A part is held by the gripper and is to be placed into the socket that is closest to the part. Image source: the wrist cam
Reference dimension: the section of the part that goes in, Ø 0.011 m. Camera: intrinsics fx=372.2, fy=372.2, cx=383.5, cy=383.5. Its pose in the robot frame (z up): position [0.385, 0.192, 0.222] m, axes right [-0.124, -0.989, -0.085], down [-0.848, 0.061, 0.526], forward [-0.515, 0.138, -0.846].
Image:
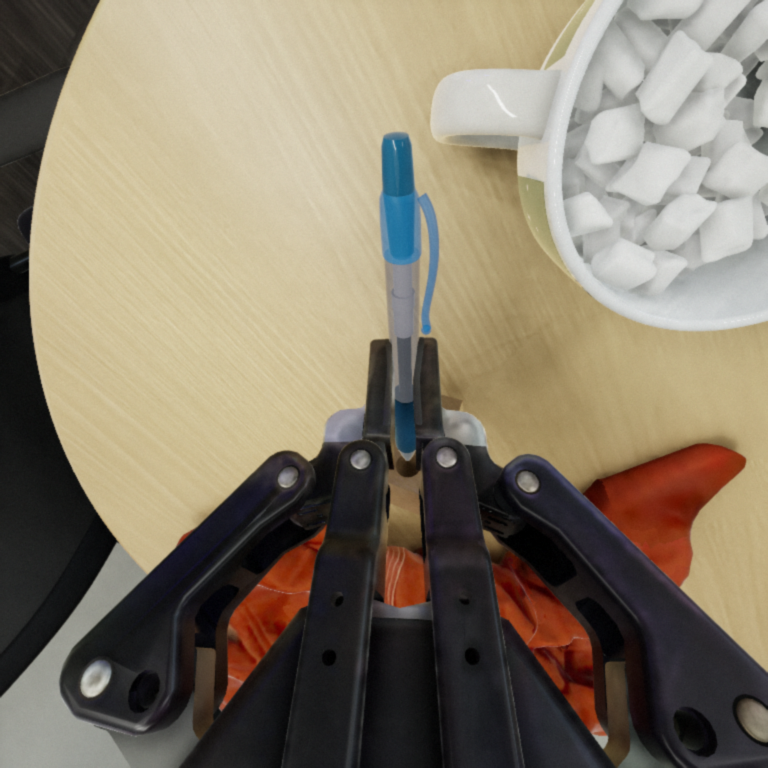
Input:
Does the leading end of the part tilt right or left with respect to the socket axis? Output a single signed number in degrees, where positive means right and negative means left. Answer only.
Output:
-5
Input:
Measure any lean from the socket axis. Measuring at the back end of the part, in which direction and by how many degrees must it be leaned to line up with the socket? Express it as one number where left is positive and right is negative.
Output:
+5°
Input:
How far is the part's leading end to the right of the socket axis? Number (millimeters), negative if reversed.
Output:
0.4
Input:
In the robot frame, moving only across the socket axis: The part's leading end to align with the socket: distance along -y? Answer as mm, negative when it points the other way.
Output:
-0.5
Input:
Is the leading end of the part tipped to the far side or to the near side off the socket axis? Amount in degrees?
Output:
near side, 2°
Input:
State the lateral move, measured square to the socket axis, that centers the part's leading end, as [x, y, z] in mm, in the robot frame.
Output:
[0.0, 0.5, -0.1]
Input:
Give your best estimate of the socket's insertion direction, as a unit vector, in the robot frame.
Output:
[-0.93, 0.00, -0.38]
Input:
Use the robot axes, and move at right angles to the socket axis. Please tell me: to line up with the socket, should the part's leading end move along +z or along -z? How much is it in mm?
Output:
-z, 0.1 mm
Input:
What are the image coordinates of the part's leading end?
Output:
[407, 459]
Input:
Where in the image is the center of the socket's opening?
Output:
[408, 465]
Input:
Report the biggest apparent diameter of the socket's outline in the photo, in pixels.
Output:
25 px
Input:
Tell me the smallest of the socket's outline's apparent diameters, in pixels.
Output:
23 px
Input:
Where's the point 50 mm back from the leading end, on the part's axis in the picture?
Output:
[406, 397]
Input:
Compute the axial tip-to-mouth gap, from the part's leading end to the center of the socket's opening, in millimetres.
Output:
7.2 mm
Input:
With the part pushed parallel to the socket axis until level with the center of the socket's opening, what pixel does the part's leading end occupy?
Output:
[409, 465]
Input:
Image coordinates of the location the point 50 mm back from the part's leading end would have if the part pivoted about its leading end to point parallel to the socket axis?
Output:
[395, 403]
